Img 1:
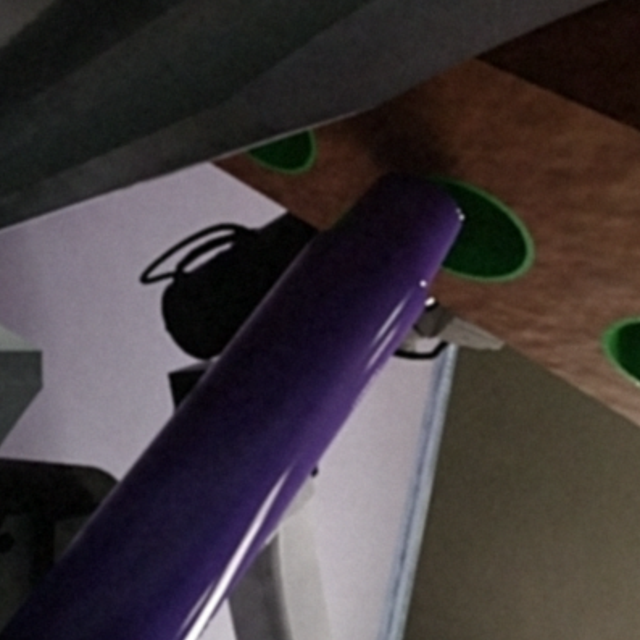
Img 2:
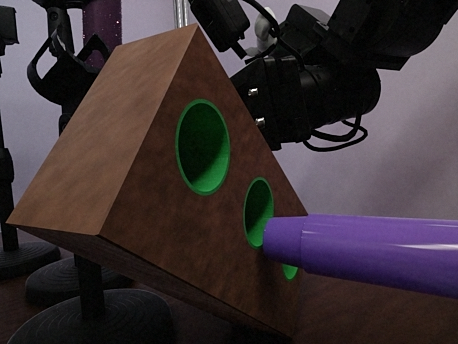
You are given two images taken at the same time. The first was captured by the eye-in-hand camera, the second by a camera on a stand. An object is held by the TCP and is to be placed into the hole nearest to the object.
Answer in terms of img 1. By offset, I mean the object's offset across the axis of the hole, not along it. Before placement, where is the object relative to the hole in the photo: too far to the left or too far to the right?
It's too far to the left.
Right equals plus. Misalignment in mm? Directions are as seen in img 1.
-11 mm
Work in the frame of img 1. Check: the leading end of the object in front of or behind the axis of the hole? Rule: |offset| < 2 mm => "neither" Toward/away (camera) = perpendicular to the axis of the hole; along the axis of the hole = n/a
In front
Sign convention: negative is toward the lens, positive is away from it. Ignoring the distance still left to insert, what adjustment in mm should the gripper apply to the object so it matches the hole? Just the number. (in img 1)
10
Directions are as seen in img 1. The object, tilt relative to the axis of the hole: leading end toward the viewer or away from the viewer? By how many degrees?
Away, 1 degree
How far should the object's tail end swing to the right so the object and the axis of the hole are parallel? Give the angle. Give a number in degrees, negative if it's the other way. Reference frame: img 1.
-1
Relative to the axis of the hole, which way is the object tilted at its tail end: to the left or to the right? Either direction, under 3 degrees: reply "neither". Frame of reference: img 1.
neither
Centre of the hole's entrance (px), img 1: (451, 231)
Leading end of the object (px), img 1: (416, 204)
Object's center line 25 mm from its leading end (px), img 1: (361, 278)
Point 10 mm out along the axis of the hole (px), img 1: (430, 258)
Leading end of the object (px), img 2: (270, 238)
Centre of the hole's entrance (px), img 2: (259, 212)
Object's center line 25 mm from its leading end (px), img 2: (314, 243)
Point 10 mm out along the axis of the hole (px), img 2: (276, 213)
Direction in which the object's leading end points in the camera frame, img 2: [-0.85, 0.01, 0.52]
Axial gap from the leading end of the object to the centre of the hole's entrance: 5 mm
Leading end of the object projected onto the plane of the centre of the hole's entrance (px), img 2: (262, 237)
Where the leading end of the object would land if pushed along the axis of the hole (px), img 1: (427, 189)
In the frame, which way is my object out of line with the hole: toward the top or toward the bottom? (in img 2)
bottom
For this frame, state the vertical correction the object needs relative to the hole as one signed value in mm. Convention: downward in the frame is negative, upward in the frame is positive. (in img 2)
+14 mm
